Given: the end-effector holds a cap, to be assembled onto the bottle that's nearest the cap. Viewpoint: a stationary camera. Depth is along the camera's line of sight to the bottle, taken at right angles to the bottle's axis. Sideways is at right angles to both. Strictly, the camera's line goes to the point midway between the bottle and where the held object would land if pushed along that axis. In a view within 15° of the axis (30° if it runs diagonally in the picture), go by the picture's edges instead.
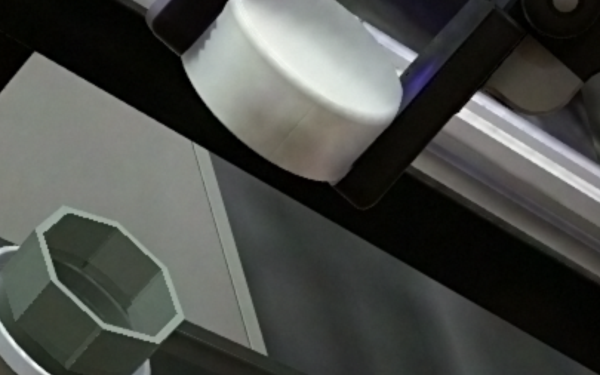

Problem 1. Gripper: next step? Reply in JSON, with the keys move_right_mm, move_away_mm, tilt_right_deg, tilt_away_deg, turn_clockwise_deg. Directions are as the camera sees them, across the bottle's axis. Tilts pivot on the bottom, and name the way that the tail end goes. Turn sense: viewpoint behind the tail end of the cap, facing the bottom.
{"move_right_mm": 0.0, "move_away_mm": -12.2, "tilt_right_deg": 1, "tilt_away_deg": -1, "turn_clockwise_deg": 0}
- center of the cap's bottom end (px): (267, 101)
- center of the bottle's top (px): (111, 273)
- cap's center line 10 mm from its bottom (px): (305, 57)
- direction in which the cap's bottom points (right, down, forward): [-0.58, 0.67, 0.47]
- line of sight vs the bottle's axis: 59 degrees
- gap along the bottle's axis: 35.0 mm
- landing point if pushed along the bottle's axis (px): (137, 244)
